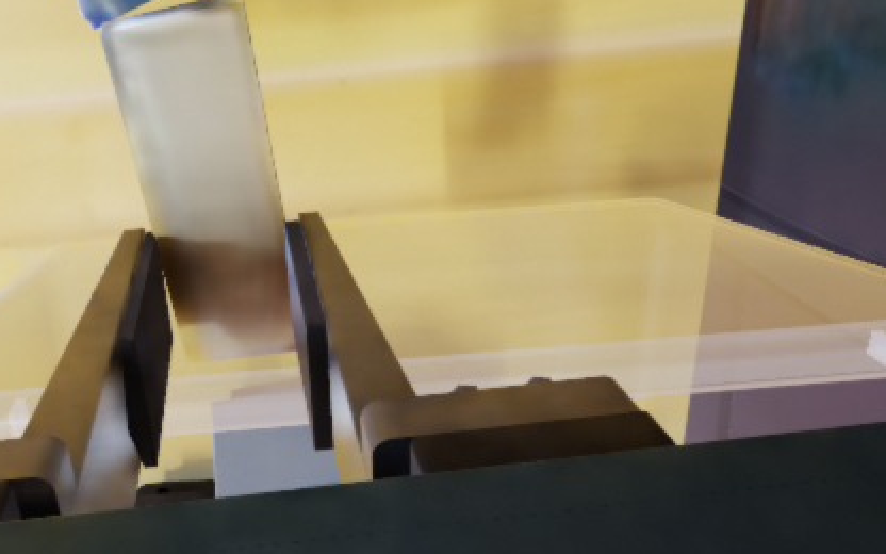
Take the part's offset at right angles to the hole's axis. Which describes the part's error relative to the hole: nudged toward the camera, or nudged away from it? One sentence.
It's nudged away from the camera.

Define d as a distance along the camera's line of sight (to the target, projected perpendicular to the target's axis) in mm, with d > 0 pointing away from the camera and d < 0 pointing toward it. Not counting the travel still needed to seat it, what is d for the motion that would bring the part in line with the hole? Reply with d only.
-2.7

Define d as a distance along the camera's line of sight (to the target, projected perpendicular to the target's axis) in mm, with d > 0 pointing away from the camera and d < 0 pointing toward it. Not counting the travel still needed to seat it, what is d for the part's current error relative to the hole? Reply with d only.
2.7

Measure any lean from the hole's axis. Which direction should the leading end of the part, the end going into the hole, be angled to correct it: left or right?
right

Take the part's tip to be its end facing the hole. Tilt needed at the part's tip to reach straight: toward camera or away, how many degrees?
Away, 4.2°

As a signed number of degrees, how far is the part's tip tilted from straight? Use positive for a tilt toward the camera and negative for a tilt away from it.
+4.2°

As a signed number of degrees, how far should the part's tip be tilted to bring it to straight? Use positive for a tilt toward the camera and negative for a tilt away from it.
-4.2°

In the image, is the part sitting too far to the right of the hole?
Yes
